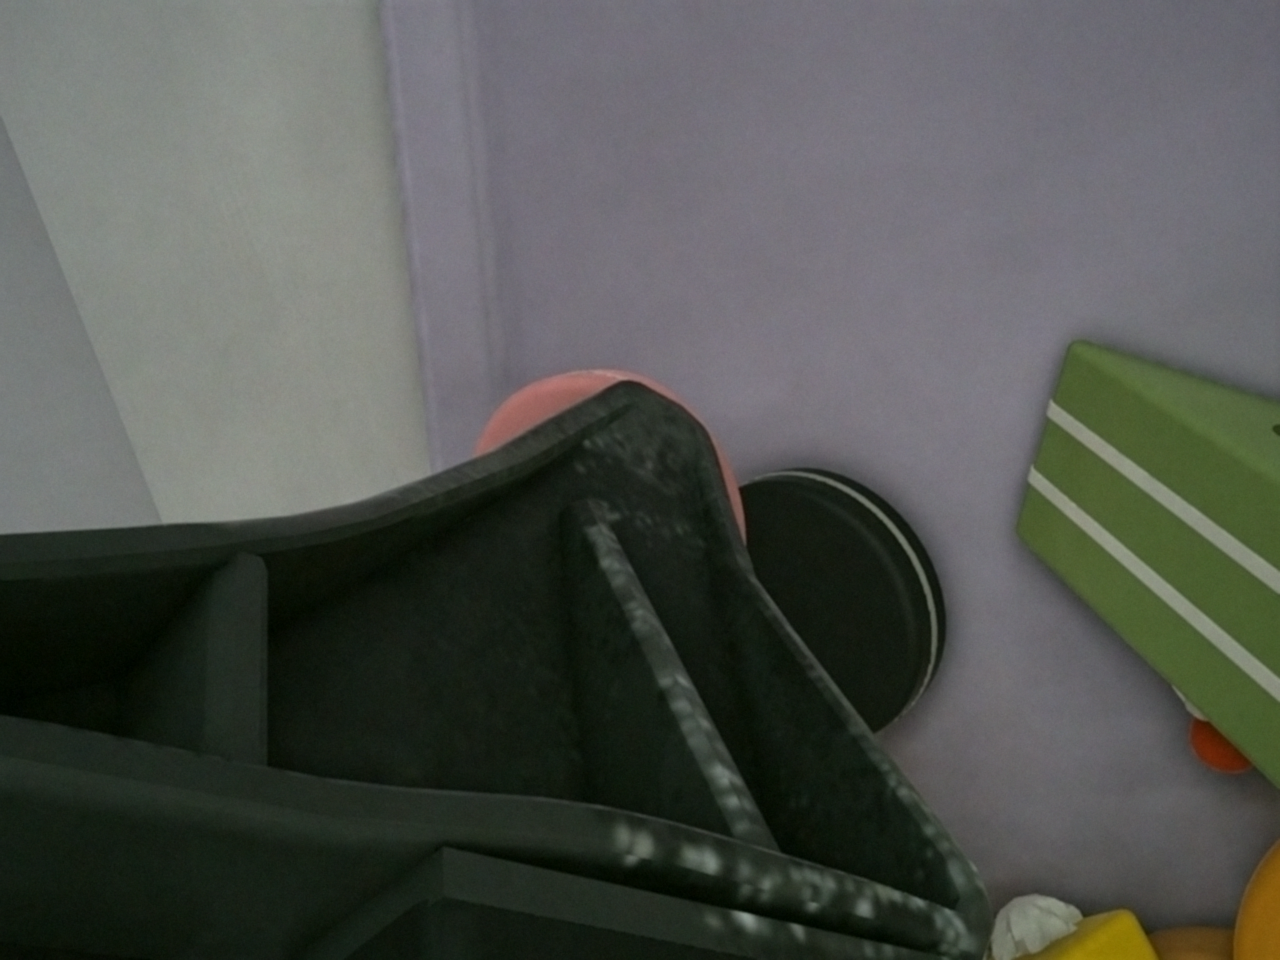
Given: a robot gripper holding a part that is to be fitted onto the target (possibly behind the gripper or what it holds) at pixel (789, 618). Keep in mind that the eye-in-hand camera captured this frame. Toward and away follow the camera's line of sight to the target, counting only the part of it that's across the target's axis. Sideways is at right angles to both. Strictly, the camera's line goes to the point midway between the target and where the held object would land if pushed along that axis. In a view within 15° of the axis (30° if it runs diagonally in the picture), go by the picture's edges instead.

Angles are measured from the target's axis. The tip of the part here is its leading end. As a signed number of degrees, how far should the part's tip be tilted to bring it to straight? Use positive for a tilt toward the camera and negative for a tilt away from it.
+6°

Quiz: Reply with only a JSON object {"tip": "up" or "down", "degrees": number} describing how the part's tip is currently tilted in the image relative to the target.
{"tip": "down", "degrees": 3}

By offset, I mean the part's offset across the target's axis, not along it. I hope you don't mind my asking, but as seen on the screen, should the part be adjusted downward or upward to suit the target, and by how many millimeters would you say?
Downward, 25.8 mm

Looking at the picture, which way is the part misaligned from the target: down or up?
Up

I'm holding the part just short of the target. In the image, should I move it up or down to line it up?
down
